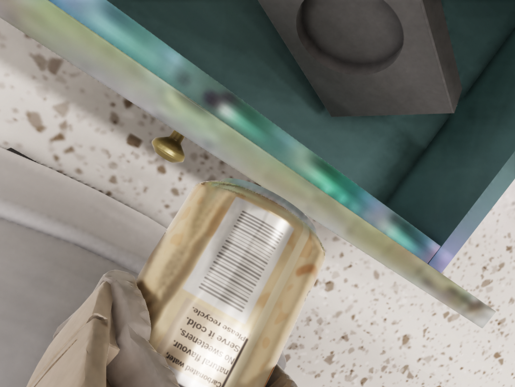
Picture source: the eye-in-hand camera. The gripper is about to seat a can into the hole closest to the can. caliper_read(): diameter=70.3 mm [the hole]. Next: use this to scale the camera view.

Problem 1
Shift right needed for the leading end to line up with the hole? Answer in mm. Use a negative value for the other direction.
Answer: -0.9

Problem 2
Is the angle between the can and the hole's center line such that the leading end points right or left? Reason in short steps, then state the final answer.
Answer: Leading end at (266, 208)
50 mm back along its center line: (210, 309)
If it were straight, that would be at (217, 313)
The difference has a component of 7.2 px left
At about 2.42 px/mm, that's 7.2 / 2.42 = 3.0 mm
Its rear end leans asin(3.0 / 50) = 3° that way, so its leading end points right
Answer: Right

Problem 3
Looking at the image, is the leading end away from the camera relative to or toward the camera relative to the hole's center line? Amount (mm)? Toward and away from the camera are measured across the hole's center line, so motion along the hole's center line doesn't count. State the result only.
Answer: Toward, 33.1 mm
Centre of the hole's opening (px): (346, 35)
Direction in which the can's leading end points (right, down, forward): [0.48, -0.83, 0.28]
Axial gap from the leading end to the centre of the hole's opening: 137.3 mm
